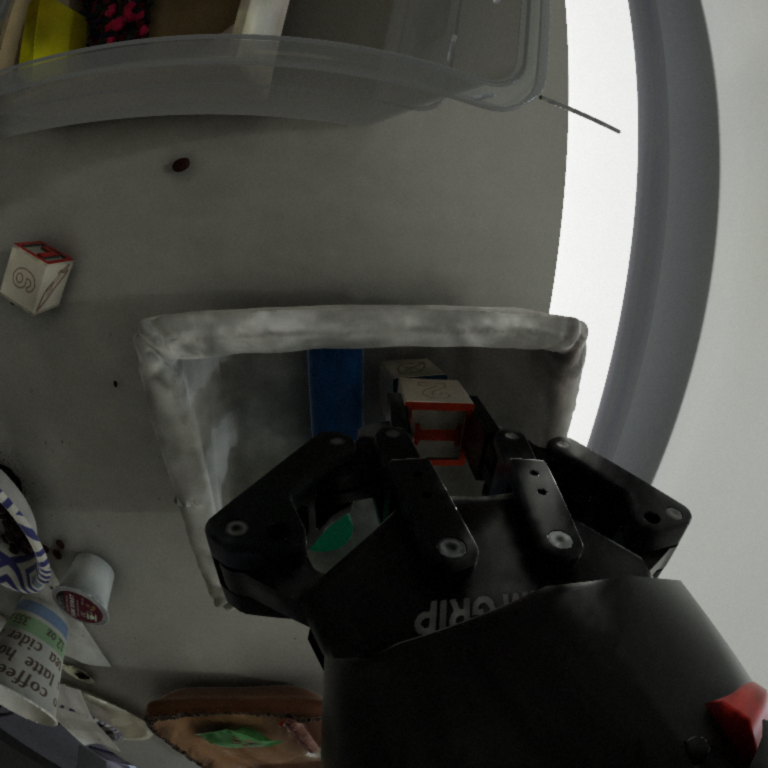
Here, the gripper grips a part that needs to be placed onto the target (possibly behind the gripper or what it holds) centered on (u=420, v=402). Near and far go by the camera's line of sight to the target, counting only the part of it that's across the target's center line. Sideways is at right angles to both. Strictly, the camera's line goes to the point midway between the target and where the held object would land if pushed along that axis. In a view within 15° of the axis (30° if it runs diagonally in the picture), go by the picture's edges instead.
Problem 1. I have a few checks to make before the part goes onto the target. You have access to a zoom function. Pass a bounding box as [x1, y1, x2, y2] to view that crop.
[360, 340, 480, 460]
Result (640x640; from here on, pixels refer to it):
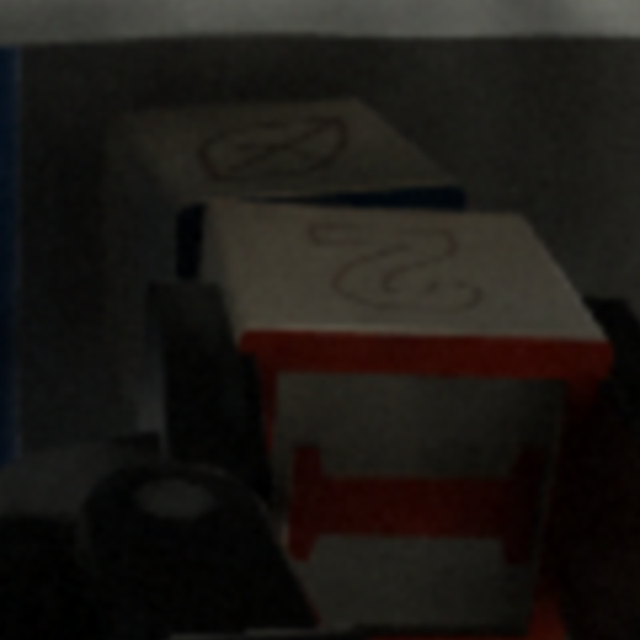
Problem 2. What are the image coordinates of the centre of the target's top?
(320, 335)
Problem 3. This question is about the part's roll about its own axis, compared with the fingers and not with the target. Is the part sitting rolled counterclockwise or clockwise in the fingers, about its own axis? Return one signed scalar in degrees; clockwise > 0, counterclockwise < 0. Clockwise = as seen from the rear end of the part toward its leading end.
0
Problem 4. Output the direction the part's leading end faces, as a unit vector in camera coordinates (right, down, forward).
[-0.04, -0.35, 0.94]
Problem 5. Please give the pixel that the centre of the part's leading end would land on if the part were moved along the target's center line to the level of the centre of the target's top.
(302, 301)
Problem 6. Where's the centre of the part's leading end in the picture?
(351, 360)
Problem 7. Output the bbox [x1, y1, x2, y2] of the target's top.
[172, 182, 470, 485]
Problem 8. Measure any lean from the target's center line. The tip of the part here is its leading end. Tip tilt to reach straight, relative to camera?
8° toward the camera.
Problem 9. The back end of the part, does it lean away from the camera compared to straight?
No
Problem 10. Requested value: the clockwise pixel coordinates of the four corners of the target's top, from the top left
(177, 206), (470, 182), (450, 451), (172, 485)
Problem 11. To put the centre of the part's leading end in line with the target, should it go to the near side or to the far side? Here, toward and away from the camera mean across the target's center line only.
far side
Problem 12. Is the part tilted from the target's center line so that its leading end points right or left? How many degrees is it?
9° right
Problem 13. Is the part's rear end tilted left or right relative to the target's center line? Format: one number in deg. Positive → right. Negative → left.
-9
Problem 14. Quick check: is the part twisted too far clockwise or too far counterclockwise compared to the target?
clockwise
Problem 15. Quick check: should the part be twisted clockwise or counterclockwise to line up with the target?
counterclockwise
